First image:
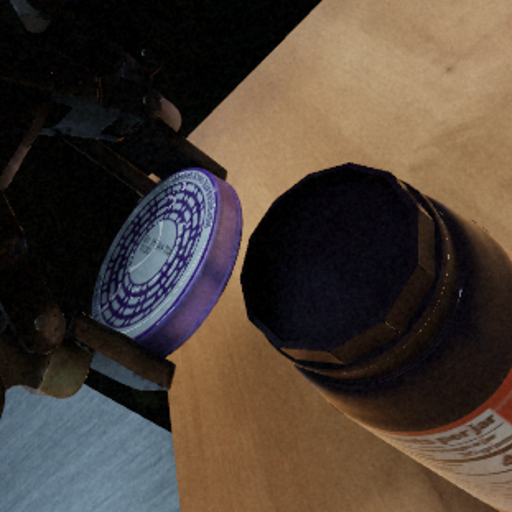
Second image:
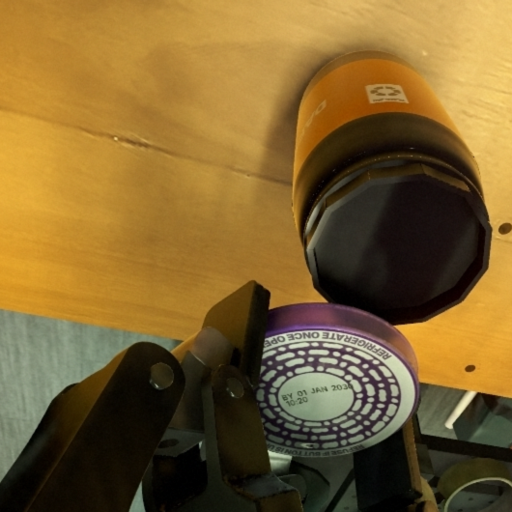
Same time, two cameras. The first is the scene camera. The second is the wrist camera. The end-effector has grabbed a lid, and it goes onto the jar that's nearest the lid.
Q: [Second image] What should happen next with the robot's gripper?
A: Move the lid 3.1 cm right and 3.1 cm towards the camera. Then guide it straight on.
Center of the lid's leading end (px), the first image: (170, 262)
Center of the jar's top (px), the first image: (316, 247)
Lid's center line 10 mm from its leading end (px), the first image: (148, 248)
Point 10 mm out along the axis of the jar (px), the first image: (293, 230)
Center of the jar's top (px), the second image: (400, 259)
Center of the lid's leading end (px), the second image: (316, 377)
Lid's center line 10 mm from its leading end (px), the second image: (315, 402)
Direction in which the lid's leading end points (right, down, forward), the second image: [-0.04, -0.62, 0.78]
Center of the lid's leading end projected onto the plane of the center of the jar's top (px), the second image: (316, 337)
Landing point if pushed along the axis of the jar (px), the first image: (210, 288)
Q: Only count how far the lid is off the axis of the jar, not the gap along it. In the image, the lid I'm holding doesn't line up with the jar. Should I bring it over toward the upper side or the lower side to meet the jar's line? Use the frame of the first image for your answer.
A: upper
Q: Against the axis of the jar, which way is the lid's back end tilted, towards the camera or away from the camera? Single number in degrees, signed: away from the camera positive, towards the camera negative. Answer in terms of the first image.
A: +1
